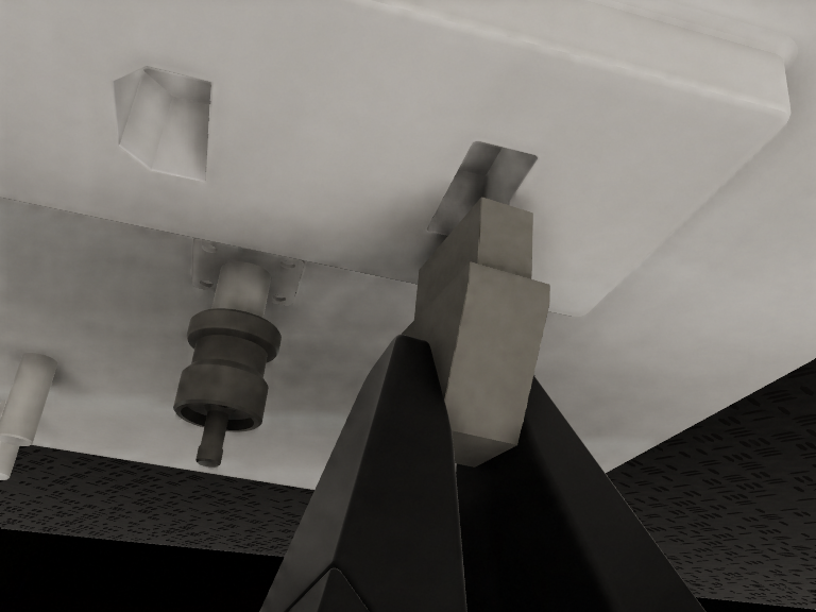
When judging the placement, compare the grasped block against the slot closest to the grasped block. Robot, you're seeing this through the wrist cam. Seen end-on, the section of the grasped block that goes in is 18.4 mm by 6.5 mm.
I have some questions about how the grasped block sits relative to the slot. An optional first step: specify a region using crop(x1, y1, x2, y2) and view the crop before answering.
crop(270, 10, 700, 440)
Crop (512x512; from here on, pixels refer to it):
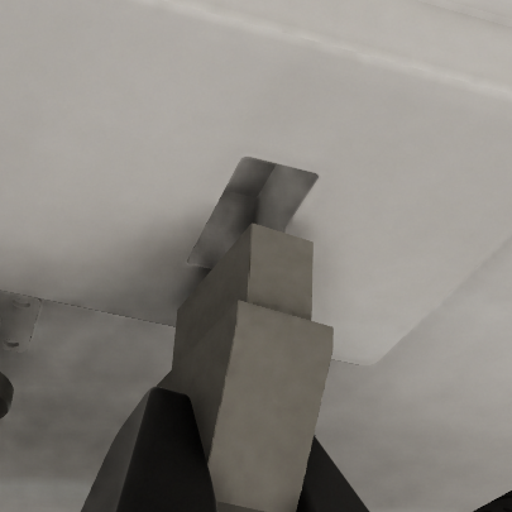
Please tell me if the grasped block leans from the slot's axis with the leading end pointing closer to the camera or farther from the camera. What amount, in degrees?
farther, 0.5°
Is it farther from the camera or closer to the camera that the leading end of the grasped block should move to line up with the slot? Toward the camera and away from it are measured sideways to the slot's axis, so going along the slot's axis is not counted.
closer
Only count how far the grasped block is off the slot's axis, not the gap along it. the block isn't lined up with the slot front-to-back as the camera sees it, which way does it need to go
forward, toward the camera
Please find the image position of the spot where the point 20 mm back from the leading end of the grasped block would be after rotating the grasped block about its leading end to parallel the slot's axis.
(227, 462)
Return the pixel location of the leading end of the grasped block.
(240, 278)
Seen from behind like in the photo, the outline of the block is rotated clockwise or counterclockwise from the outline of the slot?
clockwise
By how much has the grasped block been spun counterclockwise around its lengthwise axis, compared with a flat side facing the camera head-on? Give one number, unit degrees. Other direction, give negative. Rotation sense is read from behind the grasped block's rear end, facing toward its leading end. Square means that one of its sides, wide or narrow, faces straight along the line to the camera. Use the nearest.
-23.5
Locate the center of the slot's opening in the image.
(247, 223)
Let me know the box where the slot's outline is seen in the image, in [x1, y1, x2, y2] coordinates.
[185, 156, 320, 278]
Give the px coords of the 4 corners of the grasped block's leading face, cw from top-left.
(251, 222), (313, 242), (231, 325), (177, 310)
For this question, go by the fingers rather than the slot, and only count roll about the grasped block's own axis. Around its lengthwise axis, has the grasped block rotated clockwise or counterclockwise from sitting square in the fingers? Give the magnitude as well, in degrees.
counterclockwise, 1.5°
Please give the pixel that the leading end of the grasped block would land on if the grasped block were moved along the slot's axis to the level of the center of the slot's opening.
(243, 242)
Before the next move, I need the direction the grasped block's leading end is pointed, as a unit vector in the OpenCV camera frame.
[0.09, -0.88, 0.46]
